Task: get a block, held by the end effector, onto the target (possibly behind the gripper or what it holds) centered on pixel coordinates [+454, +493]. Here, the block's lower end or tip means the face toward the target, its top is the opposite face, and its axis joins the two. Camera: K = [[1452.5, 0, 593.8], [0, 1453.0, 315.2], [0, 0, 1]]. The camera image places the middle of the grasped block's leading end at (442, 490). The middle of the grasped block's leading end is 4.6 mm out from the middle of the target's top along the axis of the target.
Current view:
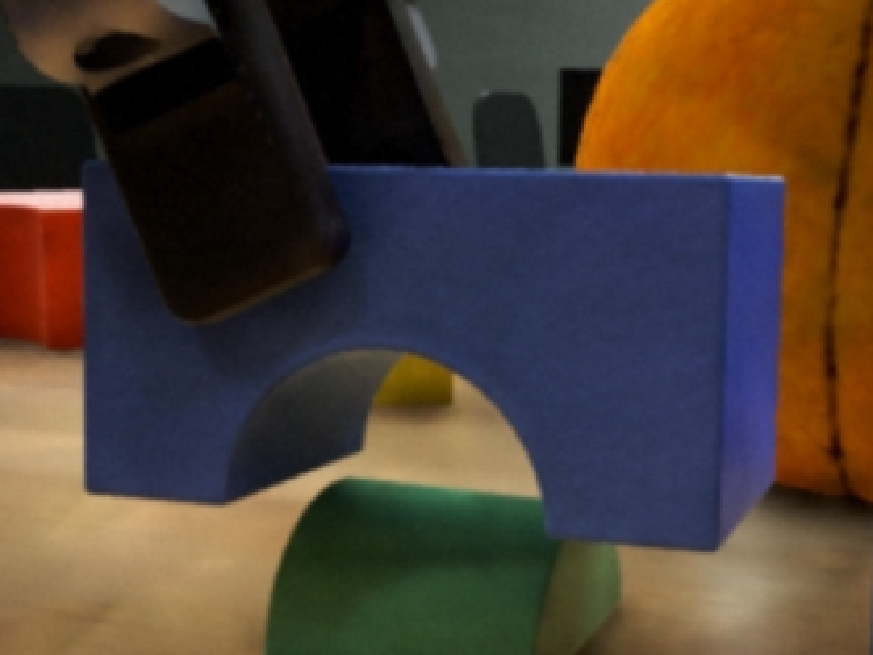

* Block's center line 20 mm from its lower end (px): (444, 325)
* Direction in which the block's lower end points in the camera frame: [-0.02, 1.00, 0.09]
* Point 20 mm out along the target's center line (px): (454, 342)
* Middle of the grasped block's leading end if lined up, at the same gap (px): (454, 459)
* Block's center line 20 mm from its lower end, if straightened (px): (441, 326)
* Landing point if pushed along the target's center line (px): (442, 526)
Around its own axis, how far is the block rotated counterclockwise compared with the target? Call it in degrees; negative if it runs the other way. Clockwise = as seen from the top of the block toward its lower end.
0.9
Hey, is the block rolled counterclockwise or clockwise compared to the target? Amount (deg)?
0.9° counterclockwise
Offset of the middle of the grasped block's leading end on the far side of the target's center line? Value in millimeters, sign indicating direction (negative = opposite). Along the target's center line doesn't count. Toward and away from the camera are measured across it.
-15
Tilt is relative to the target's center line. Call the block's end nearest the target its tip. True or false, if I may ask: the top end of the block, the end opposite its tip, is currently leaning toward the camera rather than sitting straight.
False
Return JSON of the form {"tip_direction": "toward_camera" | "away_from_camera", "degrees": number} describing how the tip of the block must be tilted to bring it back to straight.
{"tip_direction": "away_from_camera", "degrees": 3.5}
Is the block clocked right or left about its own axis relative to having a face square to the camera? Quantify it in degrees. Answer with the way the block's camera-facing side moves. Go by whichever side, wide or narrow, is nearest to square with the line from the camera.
22.1° left
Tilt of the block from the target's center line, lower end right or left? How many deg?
1.0° left
